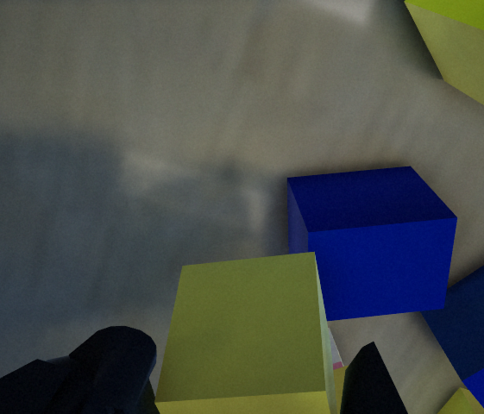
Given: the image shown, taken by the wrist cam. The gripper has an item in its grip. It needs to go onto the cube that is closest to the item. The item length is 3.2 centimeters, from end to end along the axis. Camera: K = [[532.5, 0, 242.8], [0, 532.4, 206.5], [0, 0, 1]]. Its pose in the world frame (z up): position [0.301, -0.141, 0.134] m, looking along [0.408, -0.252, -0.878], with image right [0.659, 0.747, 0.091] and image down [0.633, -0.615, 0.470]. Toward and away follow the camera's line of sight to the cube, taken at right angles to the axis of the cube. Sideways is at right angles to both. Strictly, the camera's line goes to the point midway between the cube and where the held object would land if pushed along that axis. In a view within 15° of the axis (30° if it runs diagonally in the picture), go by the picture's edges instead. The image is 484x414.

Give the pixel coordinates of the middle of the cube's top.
(379, 272)

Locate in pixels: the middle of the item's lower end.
(260, 305)

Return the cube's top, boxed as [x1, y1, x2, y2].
[307, 217, 458, 323]

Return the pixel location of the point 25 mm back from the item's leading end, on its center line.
(254, 409)

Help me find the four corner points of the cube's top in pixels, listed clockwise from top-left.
(307, 232), (458, 217), (444, 308), (308, 323)

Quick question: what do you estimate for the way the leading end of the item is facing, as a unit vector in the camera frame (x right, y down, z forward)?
[0.06, -0.61, 0.79]

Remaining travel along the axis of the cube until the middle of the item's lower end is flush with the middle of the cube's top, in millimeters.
12.0 mm

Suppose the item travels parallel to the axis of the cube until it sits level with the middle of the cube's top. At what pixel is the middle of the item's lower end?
(254, 273)

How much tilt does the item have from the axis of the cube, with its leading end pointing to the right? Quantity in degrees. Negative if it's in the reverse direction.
+12

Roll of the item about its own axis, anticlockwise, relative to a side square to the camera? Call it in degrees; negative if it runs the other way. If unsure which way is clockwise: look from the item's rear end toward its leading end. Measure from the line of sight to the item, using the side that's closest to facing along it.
+13

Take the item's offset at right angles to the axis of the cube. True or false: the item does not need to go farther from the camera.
False

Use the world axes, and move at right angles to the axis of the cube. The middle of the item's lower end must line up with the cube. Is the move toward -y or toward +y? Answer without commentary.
+y

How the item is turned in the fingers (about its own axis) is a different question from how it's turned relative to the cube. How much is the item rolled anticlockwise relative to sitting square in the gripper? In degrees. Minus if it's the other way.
+6

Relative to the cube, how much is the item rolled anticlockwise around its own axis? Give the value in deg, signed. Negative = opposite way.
+9

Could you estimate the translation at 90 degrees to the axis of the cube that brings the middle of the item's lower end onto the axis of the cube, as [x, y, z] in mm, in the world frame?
[21.7, 22.1, 0.0]

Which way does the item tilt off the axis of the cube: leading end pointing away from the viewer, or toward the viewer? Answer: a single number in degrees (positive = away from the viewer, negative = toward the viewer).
-6

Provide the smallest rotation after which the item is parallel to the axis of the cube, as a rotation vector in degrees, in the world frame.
[-13, -1, 0]

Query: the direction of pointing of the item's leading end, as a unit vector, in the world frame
[-0.02, 0.22, -0.98]
